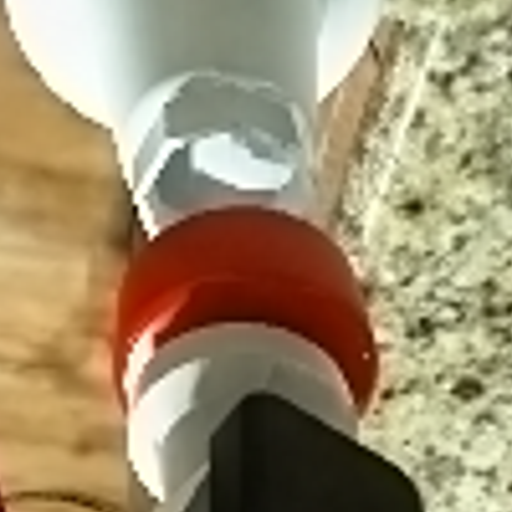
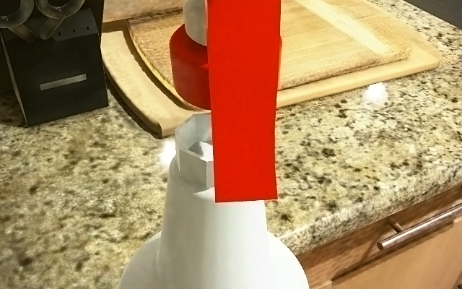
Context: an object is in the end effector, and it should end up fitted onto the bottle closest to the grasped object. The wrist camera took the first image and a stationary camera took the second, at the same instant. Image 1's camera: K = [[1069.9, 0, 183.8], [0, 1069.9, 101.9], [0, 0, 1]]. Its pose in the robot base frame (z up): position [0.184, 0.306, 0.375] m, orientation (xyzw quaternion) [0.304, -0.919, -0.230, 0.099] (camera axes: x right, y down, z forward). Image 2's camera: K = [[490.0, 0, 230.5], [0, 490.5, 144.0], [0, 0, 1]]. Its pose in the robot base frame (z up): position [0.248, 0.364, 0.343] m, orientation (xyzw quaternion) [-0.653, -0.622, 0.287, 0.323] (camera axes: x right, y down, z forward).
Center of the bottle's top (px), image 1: (226,201)
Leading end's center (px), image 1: (239,312)
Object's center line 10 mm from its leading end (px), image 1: (244,360)
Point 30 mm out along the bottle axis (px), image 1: (245,337)
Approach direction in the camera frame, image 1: [-0.04, -0.48, 0.87]
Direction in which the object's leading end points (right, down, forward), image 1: [-0.01, -0.41, 0.91]
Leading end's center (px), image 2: (226,78)
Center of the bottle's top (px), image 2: (215,134)
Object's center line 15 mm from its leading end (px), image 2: (225,35)
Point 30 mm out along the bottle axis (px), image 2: (215,53)
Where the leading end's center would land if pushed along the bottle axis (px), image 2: (225,128)
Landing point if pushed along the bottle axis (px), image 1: (227,226)

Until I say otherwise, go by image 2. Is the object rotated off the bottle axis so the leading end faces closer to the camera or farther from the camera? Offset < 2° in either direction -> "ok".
Farther

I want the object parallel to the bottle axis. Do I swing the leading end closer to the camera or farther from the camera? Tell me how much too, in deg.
4.1° closer

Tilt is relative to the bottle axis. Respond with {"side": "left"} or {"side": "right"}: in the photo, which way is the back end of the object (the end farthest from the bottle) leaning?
{"side": "left"}

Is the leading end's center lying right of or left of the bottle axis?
Right

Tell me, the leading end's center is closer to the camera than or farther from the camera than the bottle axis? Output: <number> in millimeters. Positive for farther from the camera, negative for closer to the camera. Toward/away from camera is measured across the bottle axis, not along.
3.2

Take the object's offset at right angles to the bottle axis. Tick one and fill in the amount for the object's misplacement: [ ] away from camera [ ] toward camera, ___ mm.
Away from camera, 3.2 mm
